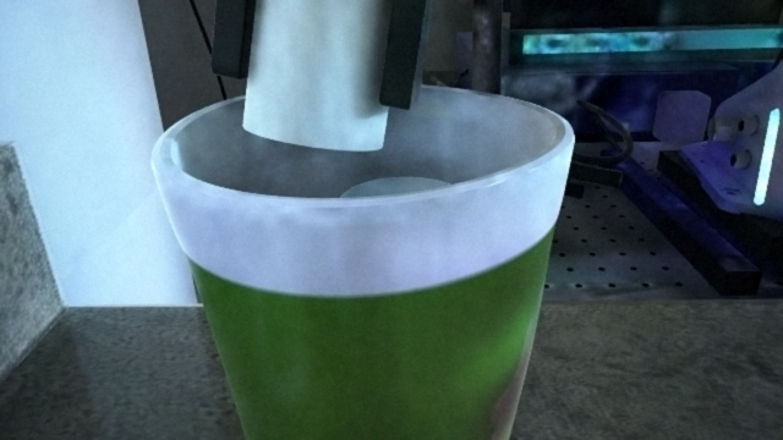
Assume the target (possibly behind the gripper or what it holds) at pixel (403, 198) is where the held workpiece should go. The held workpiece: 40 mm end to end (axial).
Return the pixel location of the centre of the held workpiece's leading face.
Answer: (314, 136)

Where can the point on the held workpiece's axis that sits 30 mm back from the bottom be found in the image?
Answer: (330, 10)

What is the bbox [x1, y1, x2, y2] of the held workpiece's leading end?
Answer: [242, 122, 382, 151]

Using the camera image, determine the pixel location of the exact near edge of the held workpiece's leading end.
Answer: (311, 147)

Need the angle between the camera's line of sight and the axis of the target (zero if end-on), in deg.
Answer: 67°

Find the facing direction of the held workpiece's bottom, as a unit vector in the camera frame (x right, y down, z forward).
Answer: [-0.16, 0.95, 0.26]

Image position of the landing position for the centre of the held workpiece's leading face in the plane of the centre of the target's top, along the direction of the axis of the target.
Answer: (319, 197)

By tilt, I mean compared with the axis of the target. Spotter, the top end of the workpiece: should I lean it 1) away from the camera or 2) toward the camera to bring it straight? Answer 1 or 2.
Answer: 2

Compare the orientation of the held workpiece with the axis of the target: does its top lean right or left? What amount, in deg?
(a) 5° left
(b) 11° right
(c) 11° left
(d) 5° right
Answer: b

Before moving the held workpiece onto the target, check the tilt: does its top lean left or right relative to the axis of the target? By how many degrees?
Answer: right, 11°

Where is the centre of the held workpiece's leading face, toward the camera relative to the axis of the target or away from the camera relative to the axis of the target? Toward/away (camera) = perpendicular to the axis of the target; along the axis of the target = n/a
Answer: away

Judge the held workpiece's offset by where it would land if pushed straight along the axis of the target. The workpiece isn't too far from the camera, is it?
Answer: Yes, it is.
